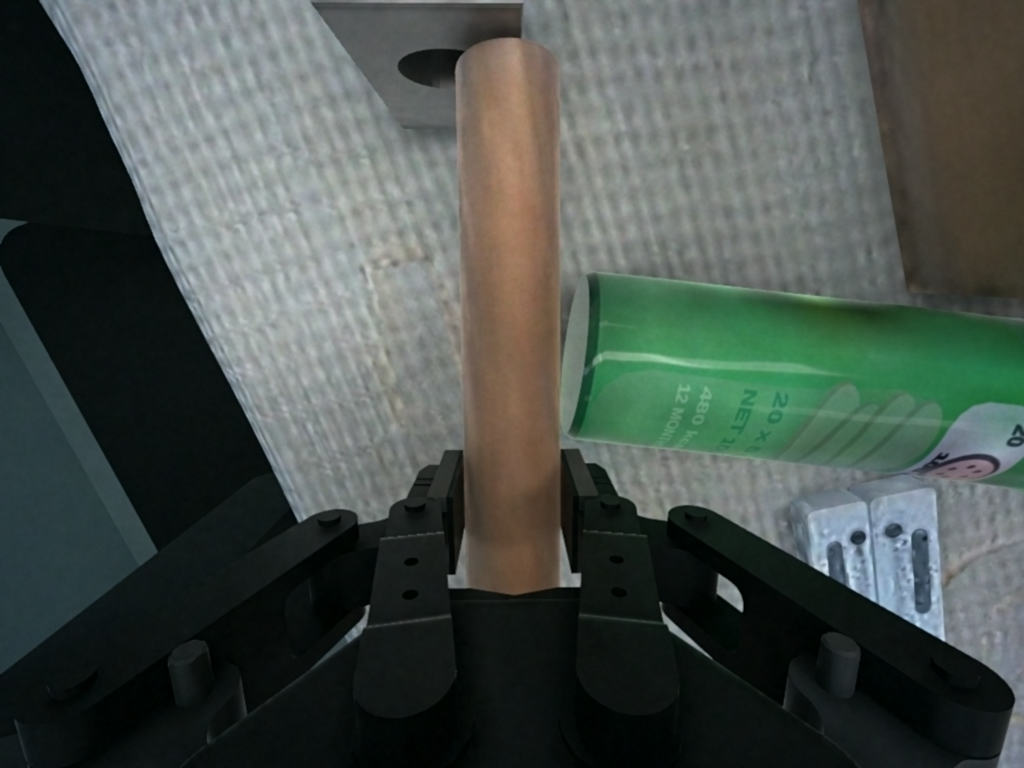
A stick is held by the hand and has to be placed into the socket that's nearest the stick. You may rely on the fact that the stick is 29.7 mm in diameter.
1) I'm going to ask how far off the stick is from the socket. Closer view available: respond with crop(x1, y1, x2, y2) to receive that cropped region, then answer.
crop(180, 0, 790, 610)
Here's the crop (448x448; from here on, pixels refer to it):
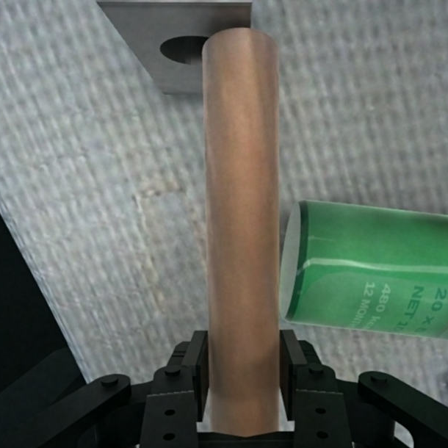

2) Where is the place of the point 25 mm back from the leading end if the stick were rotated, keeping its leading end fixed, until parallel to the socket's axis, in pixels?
(240, 117)

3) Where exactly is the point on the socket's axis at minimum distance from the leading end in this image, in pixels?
(197, 60)

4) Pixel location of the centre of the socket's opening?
(196, 52)

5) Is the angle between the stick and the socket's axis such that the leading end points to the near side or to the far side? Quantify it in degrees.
7 degrees to the far side

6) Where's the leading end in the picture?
(240, 48)

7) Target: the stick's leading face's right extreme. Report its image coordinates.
(278, 49)

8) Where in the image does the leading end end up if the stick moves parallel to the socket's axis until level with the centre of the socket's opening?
(240, 39)

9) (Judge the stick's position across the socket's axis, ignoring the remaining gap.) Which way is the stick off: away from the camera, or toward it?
toward

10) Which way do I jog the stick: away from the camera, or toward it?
away

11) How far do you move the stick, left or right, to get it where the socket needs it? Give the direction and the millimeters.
17.7 mm left

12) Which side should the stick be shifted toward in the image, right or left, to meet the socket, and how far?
Left, 17.7 mm

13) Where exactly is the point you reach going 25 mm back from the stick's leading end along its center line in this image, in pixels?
(241, 114)

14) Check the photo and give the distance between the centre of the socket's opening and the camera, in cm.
18.0 cm

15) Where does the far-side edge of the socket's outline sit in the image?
(199, 65)

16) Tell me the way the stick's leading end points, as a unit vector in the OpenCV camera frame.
[-0.01, -1.00, -0.10]
